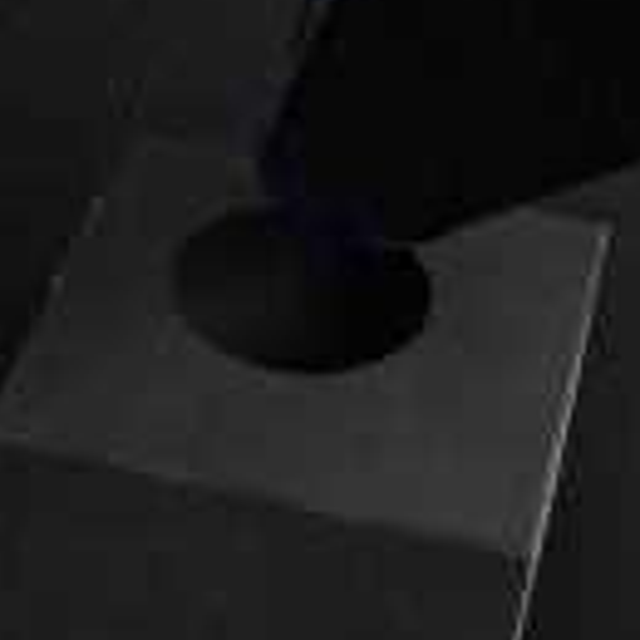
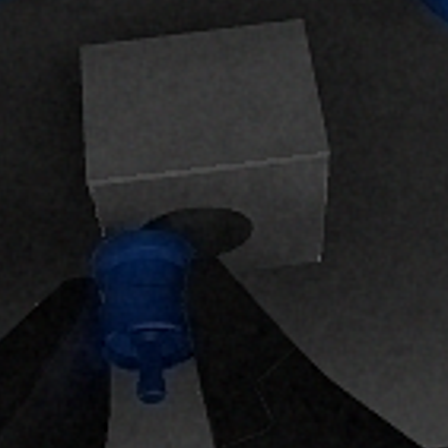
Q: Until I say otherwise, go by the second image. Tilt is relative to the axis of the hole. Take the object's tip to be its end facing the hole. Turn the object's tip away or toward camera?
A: toward
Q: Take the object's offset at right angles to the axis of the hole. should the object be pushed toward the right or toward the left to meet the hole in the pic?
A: toward the right
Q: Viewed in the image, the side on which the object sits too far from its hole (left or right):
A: Left
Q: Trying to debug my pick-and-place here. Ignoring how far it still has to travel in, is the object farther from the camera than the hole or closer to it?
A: Closer
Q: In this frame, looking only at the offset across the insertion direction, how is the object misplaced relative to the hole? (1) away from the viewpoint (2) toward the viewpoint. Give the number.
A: 2
